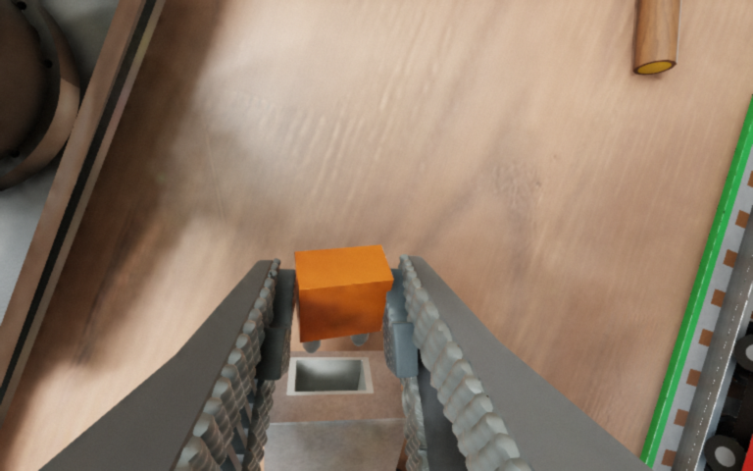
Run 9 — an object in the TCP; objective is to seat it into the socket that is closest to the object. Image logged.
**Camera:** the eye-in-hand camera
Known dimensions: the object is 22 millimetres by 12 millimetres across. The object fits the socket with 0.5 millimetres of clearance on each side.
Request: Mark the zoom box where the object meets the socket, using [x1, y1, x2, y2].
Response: [170, 150, 480, 460]
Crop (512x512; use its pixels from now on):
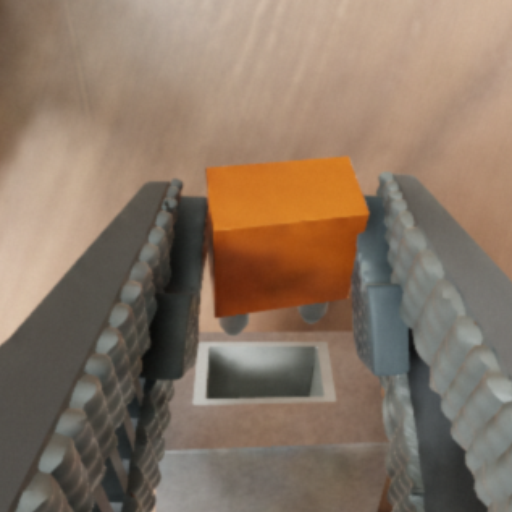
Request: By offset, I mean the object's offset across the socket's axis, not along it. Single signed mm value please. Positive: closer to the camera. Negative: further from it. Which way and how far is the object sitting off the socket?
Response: 3.7
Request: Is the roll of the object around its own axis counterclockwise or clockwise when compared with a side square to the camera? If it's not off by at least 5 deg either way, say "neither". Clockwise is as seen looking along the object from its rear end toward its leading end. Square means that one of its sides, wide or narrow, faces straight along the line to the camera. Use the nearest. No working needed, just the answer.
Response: Counterclockwise
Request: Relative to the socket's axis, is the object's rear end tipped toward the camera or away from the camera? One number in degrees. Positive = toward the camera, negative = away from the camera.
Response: 16
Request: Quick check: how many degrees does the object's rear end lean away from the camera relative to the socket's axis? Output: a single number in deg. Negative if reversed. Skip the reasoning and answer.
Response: -16
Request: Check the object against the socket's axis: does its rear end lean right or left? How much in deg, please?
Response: 0 deg
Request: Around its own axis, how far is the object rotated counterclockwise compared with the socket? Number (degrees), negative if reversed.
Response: 8
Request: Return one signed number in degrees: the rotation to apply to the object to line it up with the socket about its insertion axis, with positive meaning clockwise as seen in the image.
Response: 8
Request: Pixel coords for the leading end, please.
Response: (272, 321)
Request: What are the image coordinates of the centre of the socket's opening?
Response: (265, 370)
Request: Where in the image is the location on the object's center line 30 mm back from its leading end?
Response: (283, 216)
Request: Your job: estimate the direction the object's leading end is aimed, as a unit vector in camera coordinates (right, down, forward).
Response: [-0.13, 0.73, 0.67]
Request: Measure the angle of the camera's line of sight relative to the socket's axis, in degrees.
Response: 42 deg
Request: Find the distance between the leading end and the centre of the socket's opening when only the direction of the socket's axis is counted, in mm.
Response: 16.9 mm
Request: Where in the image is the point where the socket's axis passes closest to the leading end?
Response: (272, 307)
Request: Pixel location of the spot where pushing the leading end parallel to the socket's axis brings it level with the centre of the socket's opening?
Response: (265, 386)
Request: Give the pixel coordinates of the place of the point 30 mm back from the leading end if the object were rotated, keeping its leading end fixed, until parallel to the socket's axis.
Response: (289, 182)
